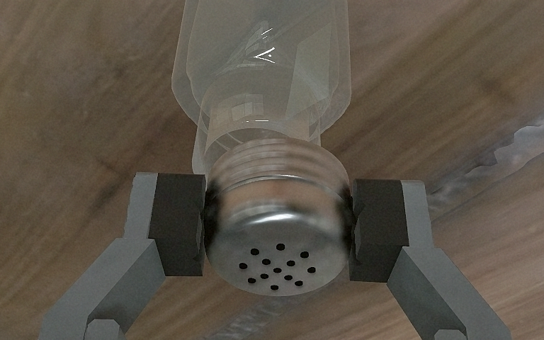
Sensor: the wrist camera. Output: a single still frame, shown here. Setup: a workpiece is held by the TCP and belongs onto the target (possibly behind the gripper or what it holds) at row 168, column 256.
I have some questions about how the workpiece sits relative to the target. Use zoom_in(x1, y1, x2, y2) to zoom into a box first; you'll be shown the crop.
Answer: zoom_in(160, 70, 420, 330)
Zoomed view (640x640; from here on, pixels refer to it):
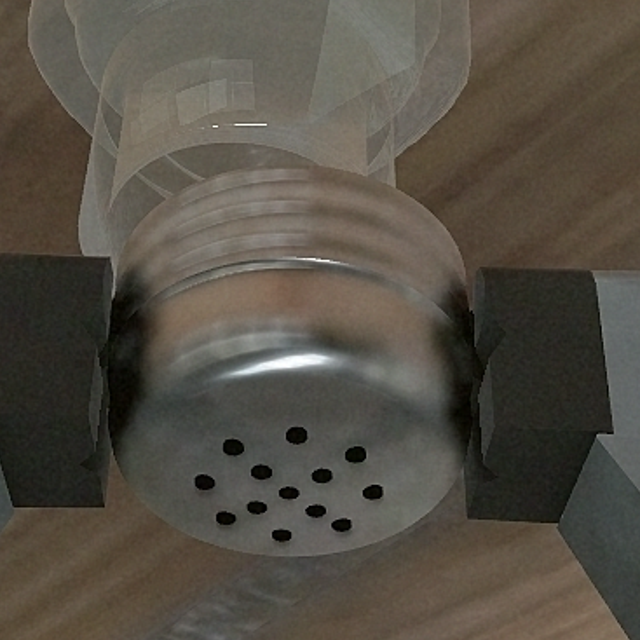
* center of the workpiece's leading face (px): [290, 293]
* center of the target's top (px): [238, 241]
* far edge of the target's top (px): [235, 346]
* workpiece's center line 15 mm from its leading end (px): [289, 421]
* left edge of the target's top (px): [77, 234]
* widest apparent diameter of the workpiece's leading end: 350 px
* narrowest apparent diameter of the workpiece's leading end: 238 px
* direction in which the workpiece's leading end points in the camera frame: [0.01, -0.71, 0.70]
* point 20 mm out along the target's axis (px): [227, 408]
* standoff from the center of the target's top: 0.0046 m
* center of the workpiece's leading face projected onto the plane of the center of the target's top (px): [291, 259]

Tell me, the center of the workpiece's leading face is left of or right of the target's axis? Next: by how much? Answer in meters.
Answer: 0.0052 m right

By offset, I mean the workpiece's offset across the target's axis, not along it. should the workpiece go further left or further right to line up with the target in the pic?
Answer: further left

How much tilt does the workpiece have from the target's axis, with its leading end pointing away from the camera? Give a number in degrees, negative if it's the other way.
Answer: 0

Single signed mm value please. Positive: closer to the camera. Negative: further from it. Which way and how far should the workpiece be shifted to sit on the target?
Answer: 2.0
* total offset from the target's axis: 0.0055 m
